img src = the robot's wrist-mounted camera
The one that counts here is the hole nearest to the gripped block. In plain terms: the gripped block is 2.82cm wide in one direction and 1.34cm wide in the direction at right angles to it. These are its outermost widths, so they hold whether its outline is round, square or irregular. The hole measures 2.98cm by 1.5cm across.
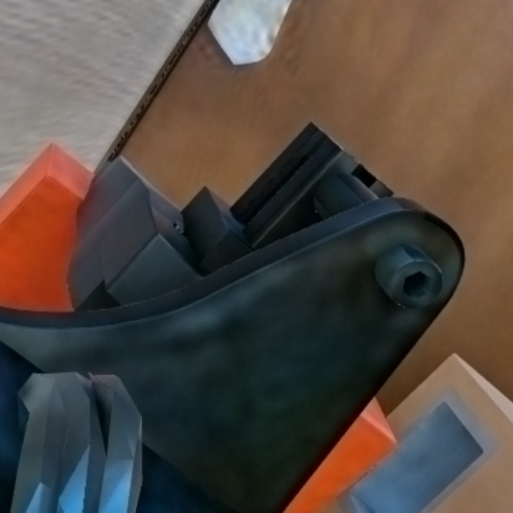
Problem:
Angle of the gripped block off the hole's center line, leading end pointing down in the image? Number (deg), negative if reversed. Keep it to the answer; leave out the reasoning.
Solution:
-1
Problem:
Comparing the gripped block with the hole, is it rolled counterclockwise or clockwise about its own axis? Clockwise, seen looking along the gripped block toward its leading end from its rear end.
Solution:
Clockwise
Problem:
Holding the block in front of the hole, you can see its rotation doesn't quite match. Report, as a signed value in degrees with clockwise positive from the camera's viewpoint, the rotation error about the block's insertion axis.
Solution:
+7 degrees
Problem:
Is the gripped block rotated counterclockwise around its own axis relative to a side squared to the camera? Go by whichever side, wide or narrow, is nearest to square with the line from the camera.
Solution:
No
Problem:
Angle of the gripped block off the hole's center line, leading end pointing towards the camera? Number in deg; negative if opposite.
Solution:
0
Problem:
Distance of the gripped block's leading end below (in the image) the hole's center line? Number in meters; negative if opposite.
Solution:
0.0079
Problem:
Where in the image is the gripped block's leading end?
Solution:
[335, 461]
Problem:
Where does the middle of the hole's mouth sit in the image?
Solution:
[412, 473]
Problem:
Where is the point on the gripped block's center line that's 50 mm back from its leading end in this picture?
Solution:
[151, 323]
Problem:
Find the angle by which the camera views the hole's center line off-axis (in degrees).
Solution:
45°
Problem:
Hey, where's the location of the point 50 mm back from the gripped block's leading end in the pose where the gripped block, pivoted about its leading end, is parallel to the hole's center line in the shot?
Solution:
[154, 317]
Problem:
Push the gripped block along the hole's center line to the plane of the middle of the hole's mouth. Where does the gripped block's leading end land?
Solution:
[394, 508]
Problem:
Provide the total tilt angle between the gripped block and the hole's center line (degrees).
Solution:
1°
